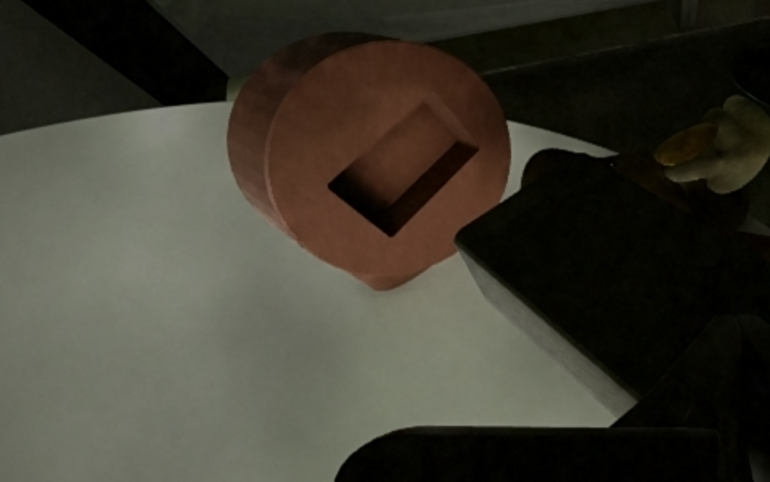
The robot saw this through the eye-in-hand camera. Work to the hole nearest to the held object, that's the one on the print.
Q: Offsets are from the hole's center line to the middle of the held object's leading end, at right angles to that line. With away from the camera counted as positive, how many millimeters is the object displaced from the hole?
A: 5.2 mm

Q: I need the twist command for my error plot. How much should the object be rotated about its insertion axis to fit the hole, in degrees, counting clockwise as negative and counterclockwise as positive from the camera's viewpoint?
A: 12°

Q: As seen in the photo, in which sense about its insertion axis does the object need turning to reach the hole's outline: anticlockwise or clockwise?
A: anticlockwise

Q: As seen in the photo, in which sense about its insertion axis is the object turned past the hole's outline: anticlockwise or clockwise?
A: clockwise

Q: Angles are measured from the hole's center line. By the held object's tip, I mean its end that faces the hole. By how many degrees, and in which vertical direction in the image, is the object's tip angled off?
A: 10° up

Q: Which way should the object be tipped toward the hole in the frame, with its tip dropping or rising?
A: dropping

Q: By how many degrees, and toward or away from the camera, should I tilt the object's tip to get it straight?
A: 5 degrees, away from the camera.

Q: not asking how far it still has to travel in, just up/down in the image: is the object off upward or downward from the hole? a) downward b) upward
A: a

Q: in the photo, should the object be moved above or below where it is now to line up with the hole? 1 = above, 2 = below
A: 1
